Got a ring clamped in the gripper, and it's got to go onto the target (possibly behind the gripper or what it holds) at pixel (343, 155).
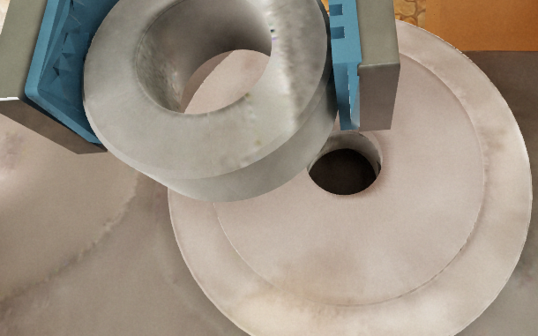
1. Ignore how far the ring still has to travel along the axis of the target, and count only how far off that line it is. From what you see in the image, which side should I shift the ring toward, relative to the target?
The right

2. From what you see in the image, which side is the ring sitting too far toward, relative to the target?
The left

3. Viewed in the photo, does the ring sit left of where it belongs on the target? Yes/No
Yes
